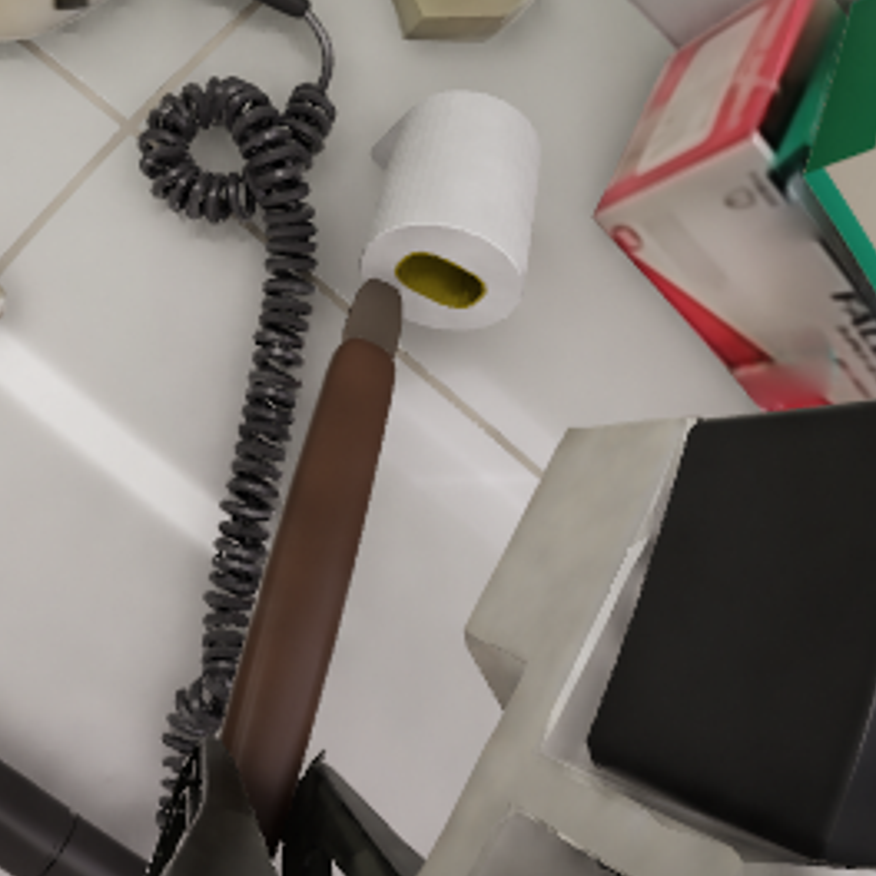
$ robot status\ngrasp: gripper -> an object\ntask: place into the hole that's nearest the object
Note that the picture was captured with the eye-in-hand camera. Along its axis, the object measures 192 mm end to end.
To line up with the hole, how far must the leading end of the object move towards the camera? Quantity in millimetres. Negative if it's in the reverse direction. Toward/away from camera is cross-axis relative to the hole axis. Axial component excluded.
5.0
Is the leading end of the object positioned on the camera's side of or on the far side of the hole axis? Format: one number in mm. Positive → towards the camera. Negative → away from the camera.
-5.0
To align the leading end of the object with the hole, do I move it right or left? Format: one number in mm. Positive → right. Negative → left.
14.0
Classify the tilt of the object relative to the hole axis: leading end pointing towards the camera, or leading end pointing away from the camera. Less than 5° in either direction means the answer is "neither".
neither
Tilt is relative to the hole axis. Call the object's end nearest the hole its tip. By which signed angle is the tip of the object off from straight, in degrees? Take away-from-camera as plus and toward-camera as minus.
+2°
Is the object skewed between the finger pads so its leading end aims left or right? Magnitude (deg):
0°
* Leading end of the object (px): [385, 283]
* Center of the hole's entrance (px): [440, 281]
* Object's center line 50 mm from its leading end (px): [342, 443]
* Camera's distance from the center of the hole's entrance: 22.1 cm
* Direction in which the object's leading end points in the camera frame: [0.22, -0.82, 0.52]
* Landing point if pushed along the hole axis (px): [386, 280]
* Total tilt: 2°
